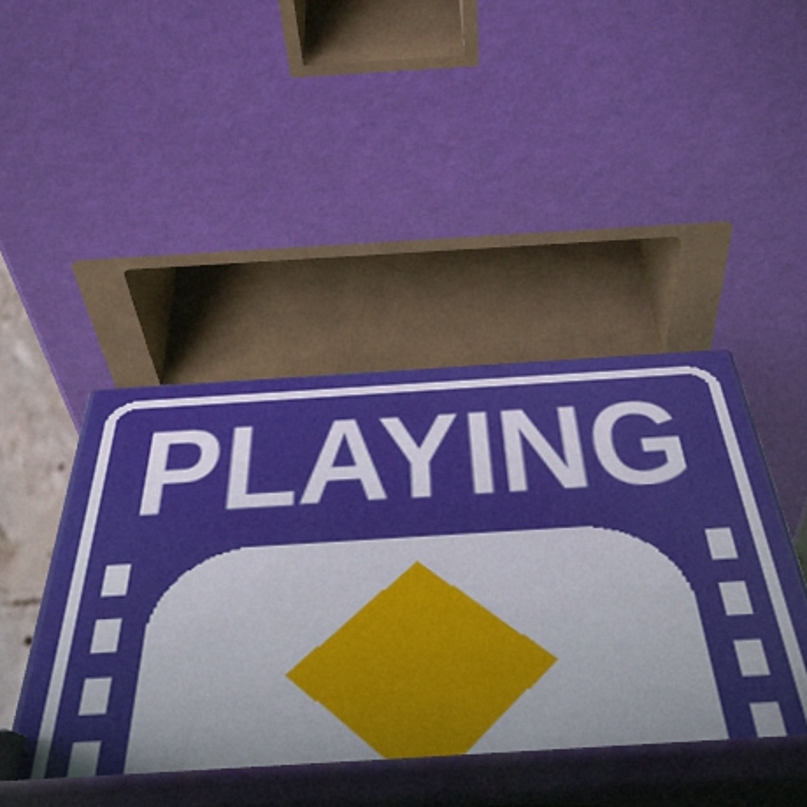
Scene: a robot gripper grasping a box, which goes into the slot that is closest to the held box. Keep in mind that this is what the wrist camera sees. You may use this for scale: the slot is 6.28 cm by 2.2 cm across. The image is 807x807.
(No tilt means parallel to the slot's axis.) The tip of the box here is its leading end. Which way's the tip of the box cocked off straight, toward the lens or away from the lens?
Away

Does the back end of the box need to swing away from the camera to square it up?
Yes

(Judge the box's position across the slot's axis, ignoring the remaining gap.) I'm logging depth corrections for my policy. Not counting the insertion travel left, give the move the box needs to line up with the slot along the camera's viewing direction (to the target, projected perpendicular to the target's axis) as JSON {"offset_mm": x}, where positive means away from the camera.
{"offset_mm": 11.1}

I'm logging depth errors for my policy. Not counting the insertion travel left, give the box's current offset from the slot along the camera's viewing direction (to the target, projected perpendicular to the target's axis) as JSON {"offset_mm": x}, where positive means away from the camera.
{"offset_mm": -11.1}
